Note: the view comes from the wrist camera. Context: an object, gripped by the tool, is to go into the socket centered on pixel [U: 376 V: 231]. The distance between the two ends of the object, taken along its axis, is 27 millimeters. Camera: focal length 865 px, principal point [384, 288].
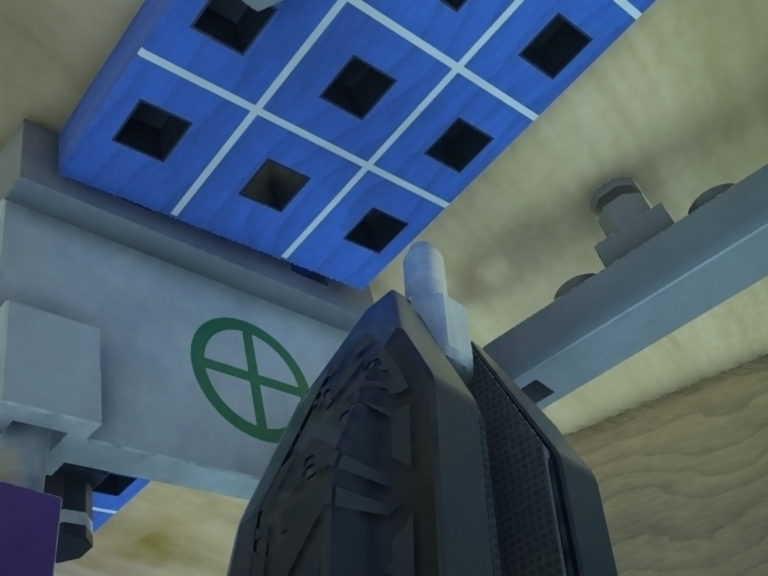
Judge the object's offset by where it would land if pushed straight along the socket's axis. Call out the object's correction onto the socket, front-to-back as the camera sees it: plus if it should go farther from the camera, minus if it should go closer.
+7.8 mm

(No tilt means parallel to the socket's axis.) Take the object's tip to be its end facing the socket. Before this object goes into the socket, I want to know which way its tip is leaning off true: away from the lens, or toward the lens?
Away from the lens

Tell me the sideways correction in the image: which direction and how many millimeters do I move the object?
Left, 6.3 mm

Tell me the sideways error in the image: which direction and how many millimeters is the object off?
Right, 6.3 mm

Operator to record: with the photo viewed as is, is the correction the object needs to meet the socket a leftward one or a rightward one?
Leftward

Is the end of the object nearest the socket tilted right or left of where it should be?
right

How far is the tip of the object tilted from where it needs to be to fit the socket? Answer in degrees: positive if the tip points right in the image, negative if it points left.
+10°

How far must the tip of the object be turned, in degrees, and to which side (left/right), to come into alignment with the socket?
10 degrees, left
